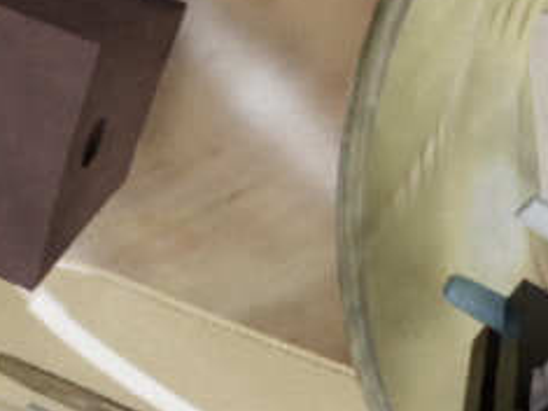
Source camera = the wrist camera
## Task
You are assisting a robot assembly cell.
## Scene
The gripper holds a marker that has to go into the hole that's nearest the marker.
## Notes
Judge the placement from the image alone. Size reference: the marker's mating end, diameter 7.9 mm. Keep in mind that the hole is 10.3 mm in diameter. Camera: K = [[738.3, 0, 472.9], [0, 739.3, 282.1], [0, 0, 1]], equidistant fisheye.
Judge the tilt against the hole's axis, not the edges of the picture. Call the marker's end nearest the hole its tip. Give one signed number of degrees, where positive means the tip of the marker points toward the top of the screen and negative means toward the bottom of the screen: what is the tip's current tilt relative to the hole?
7

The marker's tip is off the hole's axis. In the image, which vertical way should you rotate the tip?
Down

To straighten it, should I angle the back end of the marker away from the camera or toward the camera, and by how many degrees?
Away from the camera, 6 degrees

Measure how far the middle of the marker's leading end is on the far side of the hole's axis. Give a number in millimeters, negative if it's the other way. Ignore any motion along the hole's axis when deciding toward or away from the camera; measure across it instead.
-3.0

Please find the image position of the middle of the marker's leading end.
(446,284)

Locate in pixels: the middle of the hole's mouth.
(94,142)

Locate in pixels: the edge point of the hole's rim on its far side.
(99,144)

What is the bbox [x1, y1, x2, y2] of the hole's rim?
[82, 116, 105, 168]

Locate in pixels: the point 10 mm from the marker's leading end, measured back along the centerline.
(490,308)

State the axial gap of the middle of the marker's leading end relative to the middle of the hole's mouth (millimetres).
72.8 mm

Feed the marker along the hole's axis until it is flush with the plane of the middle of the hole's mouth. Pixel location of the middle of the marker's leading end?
(90,141)

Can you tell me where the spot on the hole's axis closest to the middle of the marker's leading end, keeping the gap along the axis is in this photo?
(442,282)

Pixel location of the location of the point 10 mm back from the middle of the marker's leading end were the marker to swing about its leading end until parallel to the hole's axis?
(491,302)

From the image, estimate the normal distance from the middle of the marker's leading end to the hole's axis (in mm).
3.0 mm
